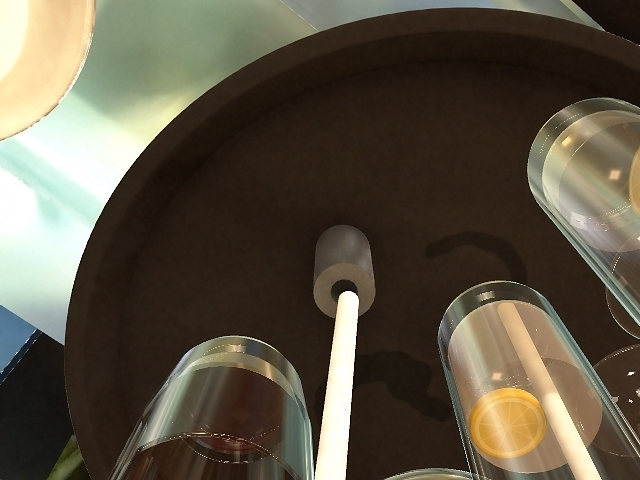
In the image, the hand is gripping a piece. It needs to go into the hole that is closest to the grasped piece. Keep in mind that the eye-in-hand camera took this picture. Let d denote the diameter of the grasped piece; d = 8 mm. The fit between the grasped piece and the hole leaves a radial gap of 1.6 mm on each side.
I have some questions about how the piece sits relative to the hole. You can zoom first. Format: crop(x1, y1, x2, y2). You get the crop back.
crop(280, 250, 380, 350)
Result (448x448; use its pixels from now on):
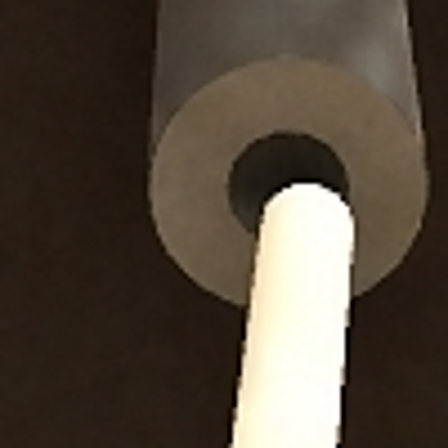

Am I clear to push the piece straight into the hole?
No. Tilt the piece's back end 4° right, pivoting on its leading end. Shift the piece 1.6 mm left. Then slide it straight in.
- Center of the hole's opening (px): (287, 188)
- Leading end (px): (307, 225)
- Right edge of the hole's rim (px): (350, 186)
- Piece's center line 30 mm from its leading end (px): (289, 392)
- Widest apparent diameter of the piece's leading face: 90 px
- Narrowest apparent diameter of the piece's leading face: 80 px
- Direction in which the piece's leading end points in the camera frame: [0.08, -0.37, 0.93]
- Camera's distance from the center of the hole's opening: 30.0 cm
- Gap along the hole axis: 8.2 mm
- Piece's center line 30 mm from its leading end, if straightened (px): (314, 381)
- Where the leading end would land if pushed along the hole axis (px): (305, 188)
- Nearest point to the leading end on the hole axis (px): (289, 225)
